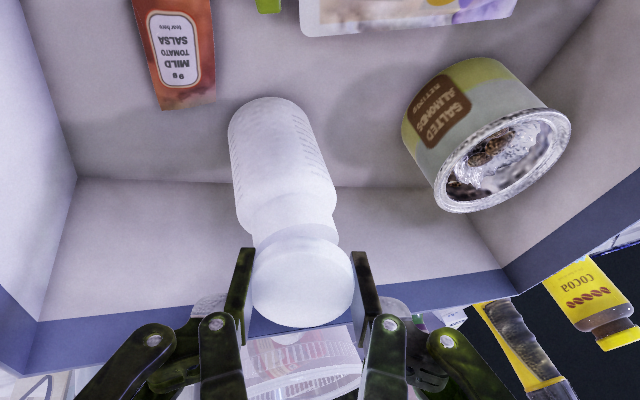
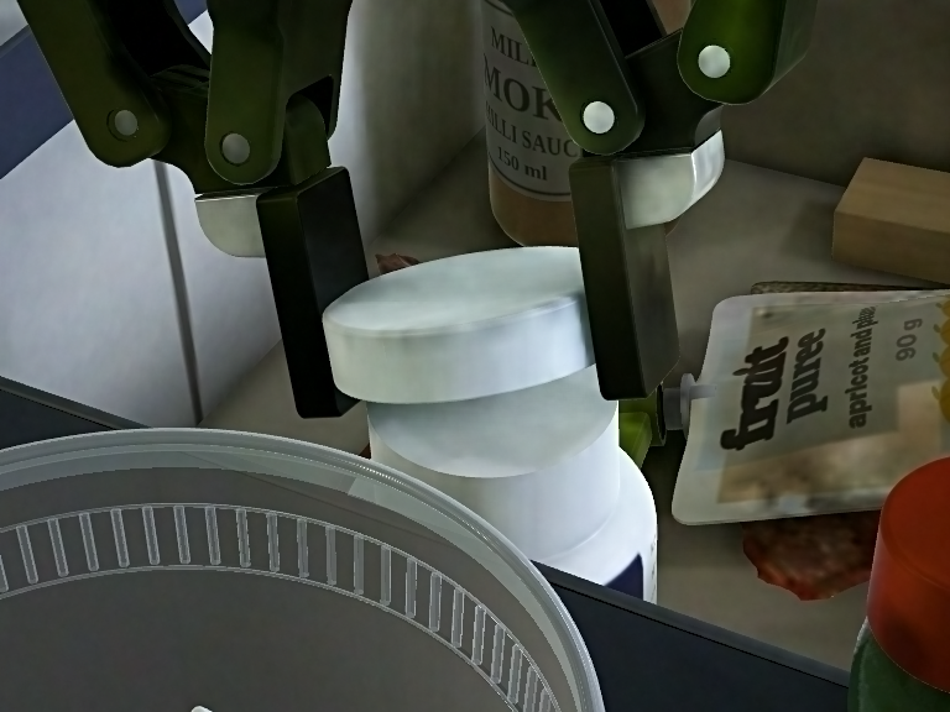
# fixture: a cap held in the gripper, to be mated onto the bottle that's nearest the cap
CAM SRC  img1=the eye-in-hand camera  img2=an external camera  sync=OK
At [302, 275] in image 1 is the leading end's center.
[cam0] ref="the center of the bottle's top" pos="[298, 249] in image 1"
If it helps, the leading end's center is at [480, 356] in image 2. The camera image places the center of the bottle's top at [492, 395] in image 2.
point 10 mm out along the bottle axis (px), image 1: [302, 267]
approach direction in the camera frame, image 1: [-0.25, -0.75, 0.61]
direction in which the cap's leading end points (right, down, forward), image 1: [-0.04, -0.52, 0.85]
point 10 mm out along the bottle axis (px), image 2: [489, 346]
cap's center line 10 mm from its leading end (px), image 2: [469, 295]
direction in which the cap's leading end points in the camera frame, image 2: [0.17, 0.95, 0.27]
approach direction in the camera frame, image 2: [0.04, 0.80, 0.60]
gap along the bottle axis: 11.5 mm
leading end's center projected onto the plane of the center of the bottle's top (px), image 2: [483, 413]
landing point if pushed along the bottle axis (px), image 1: [297, 254]

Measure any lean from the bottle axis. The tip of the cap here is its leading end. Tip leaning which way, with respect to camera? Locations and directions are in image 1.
Away from the camera.

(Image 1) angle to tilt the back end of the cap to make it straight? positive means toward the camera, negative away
-20.4°

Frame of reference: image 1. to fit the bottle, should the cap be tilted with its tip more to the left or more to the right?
left

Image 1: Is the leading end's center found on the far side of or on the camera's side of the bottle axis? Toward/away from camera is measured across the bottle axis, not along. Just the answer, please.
far side

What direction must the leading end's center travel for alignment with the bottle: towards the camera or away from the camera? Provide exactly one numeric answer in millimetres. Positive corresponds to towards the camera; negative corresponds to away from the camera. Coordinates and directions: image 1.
4.6

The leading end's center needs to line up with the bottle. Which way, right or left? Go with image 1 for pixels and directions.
right
